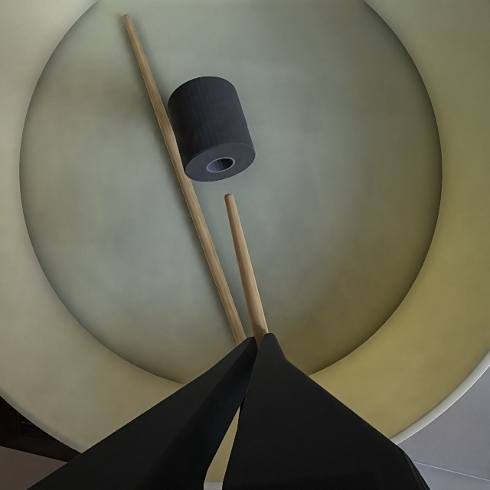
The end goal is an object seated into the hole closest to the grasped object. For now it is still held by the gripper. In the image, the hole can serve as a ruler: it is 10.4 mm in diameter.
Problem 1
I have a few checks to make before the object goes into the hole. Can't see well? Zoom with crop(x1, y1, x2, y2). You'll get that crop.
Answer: crop(160, 150, 300, 290)
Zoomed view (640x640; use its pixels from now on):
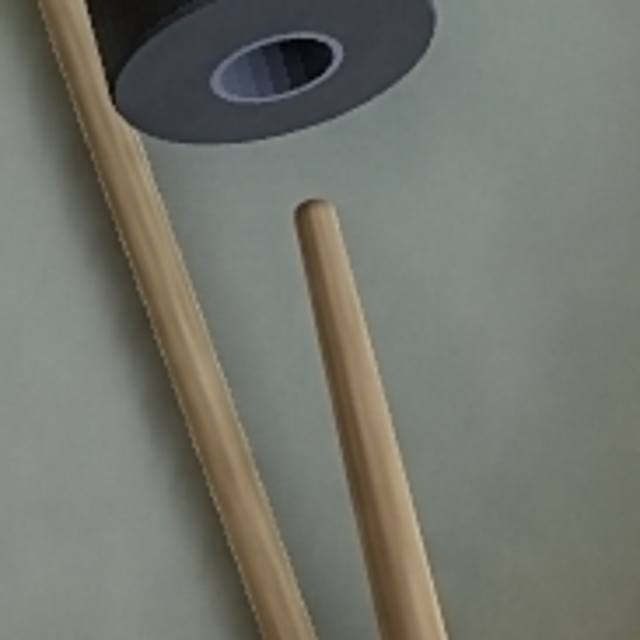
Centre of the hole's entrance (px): [277, 69]
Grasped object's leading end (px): [311, 200]
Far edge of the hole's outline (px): [284, 93]
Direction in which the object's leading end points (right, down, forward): [-0.23, -0.97, 0.09]
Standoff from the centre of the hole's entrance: 13 mm
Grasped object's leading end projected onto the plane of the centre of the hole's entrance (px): [273, 70]
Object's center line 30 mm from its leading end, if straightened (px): [405, 530]
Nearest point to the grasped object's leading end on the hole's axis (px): [314, 199]

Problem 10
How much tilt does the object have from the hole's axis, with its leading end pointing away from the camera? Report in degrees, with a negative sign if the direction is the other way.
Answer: -3

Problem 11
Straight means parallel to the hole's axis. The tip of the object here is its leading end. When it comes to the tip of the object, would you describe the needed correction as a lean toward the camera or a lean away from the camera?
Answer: Away

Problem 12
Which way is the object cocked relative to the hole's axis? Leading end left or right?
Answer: Right

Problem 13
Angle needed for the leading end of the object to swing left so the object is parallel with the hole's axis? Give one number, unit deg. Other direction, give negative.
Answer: 3
